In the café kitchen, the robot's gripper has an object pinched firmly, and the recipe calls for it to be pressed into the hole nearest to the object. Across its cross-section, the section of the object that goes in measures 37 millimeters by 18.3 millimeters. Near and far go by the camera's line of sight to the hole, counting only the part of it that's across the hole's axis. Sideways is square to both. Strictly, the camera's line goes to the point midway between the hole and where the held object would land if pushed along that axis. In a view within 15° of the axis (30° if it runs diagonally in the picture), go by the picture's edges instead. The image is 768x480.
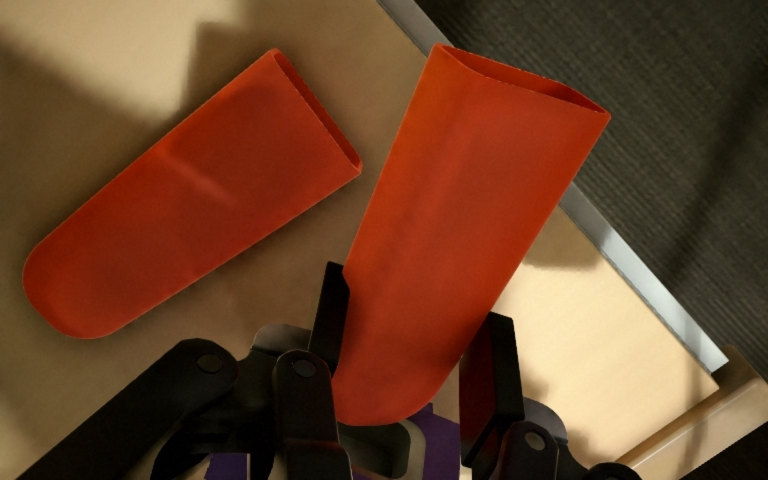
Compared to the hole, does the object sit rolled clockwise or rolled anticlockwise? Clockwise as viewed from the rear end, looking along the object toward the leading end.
anticlockwise

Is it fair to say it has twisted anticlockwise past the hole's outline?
Yes

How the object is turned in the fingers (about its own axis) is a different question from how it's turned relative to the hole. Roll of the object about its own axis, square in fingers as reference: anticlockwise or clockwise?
anticlockwise

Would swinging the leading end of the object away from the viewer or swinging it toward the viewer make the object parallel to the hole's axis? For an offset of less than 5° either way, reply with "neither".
away

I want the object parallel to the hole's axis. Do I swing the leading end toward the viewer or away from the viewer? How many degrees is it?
away, 7°

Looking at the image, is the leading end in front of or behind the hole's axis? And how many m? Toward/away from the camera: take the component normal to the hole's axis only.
behind, 0.008 m

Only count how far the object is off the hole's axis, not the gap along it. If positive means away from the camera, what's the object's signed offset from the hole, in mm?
+8 mm

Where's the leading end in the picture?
(357,408)

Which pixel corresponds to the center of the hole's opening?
(344,429)

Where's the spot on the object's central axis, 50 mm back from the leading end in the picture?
(429,268)

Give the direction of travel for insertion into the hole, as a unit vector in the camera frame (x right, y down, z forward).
[-0.39, 0.76, 0.53]

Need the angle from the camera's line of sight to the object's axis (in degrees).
52°

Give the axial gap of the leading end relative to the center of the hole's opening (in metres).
0.001 m

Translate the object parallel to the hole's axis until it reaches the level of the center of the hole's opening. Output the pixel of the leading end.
(355,411)

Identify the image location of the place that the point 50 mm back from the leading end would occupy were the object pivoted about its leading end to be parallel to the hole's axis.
(431,281)

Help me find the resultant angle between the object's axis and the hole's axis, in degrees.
7°

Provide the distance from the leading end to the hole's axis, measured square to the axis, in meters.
0.008 m
